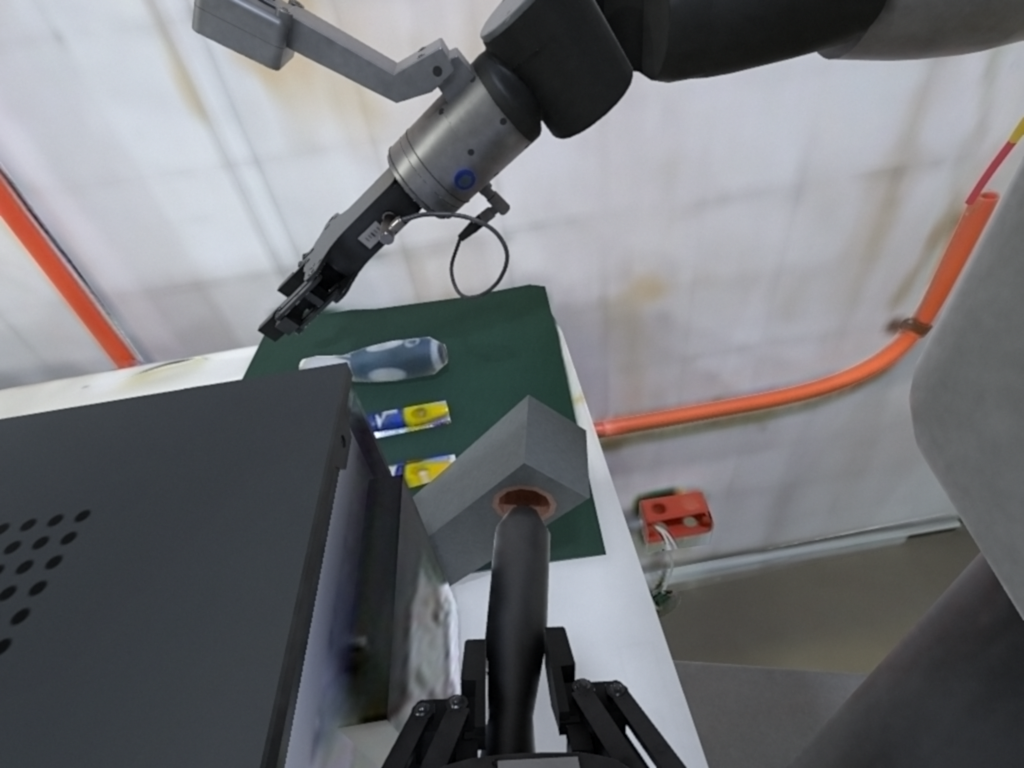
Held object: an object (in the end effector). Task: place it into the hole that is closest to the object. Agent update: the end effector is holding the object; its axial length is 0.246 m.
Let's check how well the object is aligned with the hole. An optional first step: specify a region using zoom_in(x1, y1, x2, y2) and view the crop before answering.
zoom_in(400, 410, 670, 680)
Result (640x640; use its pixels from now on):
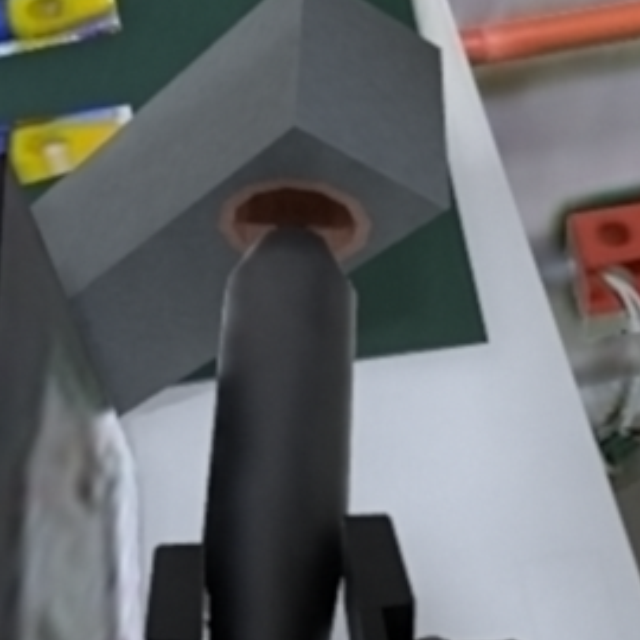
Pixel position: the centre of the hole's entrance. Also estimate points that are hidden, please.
(294, 225)
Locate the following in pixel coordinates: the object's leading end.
(293, 248)
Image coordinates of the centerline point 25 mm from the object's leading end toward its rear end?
(285, 371)
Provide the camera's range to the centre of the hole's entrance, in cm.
24.6 cm
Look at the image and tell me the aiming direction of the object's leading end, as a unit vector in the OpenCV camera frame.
[0.07, -0.66, 0.75]
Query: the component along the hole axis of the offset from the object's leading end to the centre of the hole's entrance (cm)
0.9 cm
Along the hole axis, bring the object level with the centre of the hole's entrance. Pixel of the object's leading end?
(295, 209)
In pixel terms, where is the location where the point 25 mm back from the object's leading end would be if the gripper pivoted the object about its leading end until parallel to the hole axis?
(285, 372)
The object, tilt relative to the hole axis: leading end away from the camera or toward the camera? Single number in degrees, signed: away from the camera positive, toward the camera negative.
0
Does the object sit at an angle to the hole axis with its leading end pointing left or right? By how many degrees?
0°
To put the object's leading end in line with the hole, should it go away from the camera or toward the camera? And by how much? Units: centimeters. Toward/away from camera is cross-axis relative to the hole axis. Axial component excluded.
away, 0.5 cm
